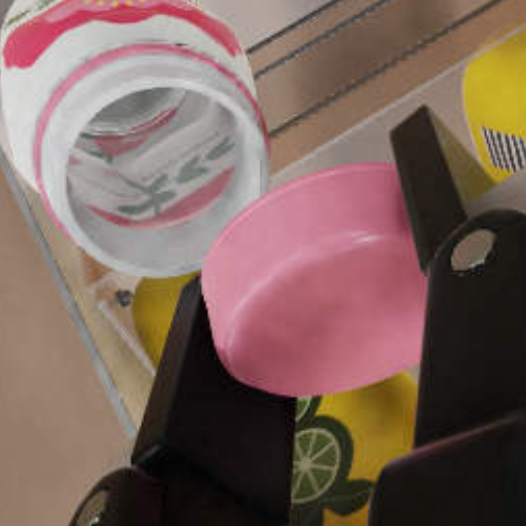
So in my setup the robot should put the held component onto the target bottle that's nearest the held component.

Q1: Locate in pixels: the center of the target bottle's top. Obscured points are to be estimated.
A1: (167, 181)
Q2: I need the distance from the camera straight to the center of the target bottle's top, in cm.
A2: 11.7 cm
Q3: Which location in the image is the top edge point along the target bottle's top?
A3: (158, 73)
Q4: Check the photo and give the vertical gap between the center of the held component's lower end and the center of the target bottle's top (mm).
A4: 19.7 mm
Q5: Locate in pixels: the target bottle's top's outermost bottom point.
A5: (175, 278)
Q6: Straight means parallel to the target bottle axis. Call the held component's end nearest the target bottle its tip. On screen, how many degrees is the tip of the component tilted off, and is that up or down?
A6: 27°, up
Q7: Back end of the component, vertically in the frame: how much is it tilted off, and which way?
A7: 27°, down
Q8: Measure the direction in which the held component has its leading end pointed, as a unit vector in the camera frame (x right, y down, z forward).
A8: [-0.28, -0.71, 0.65]
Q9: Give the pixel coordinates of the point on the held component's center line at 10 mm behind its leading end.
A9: (354, 313)
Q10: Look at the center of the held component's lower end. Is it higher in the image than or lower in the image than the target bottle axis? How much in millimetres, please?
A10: Lower, 8.6 mm
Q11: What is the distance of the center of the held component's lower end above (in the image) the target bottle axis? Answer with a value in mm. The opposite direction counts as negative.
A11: -8.6
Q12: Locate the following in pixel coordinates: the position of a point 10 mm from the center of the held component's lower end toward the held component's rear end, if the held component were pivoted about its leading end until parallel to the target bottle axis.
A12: (360, 287)
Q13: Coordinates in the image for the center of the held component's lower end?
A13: (335, 259)
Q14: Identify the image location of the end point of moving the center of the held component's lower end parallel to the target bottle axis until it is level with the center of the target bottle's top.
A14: (296, 214)
